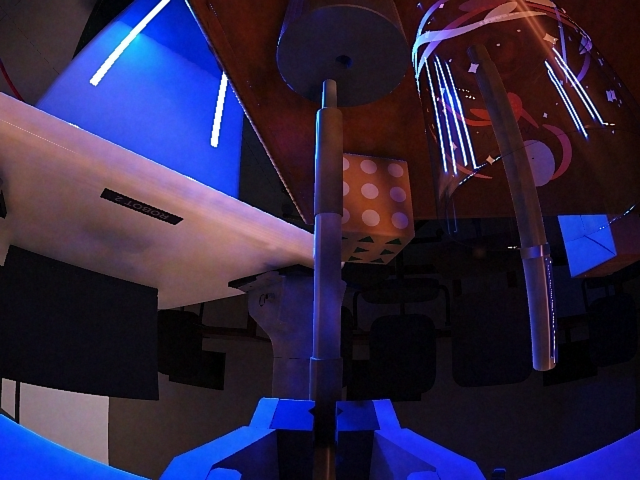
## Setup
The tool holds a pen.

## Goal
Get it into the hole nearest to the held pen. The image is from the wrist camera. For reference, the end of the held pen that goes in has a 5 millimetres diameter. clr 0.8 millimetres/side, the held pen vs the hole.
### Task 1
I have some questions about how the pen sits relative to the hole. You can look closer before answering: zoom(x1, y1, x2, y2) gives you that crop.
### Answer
zoom(280, 30, 400, 150)
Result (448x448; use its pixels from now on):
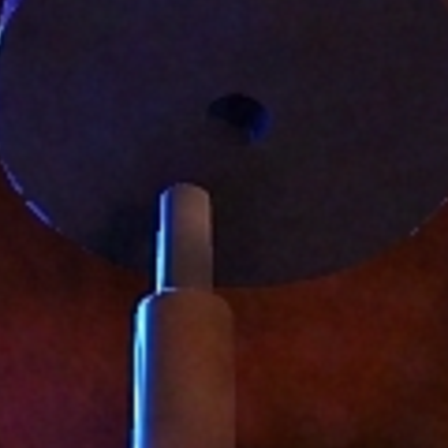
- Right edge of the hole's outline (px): (269, 121)
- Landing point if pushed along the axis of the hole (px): (186, 152)

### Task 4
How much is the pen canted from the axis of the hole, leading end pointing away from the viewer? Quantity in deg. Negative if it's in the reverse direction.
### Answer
-9

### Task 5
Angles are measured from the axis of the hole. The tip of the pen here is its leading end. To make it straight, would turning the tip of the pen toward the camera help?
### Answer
No
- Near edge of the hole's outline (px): (236, 94)
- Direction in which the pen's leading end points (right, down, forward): [0.02, -0.98, 0.22]

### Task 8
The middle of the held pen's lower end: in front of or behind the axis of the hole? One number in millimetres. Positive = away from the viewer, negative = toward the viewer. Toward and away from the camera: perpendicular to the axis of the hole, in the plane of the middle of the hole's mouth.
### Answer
+4.3

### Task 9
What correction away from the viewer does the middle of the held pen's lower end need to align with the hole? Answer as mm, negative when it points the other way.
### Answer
-4.3
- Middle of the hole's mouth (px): (236, 120)
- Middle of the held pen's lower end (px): (185, 197)
